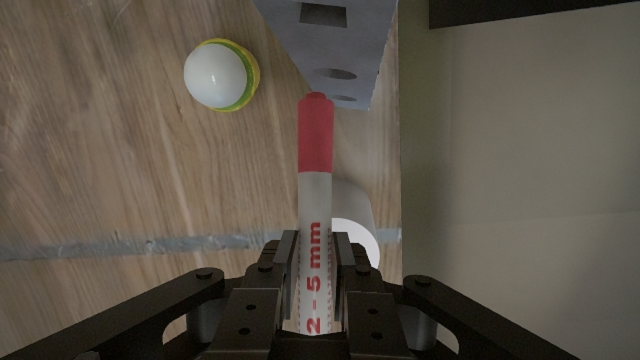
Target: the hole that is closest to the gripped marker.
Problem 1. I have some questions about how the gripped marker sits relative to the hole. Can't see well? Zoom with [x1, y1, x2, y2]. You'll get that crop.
[230, 40, 420, 230]
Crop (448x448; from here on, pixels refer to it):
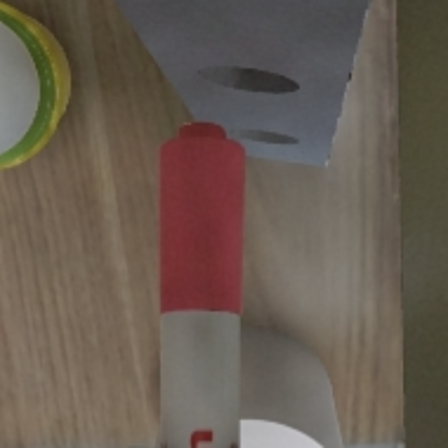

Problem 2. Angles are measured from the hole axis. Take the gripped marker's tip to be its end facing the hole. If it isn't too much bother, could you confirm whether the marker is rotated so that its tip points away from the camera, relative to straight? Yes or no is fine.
Yes

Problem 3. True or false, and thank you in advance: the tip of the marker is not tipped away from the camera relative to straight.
False

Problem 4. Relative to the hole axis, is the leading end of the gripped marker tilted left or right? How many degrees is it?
8 degrees left

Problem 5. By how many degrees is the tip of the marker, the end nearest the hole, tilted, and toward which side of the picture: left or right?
8° to the left

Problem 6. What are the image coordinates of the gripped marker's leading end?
[201, 129]

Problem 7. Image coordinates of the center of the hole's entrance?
[249, 80]

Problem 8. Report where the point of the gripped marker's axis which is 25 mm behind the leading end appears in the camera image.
[201, 249]

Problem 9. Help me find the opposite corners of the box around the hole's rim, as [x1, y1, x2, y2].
[198, 66, 299, 93]

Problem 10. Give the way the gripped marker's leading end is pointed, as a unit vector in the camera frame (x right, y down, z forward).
[0.00, -0.99, 0.11]

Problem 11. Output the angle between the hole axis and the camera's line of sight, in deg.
78

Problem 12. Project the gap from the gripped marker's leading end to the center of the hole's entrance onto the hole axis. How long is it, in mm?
11.1 mm

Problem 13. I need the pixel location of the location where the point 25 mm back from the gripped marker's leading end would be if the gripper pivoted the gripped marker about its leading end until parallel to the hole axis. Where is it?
[183, 250]

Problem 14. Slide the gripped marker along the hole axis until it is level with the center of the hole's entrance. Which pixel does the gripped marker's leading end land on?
[209, 74]
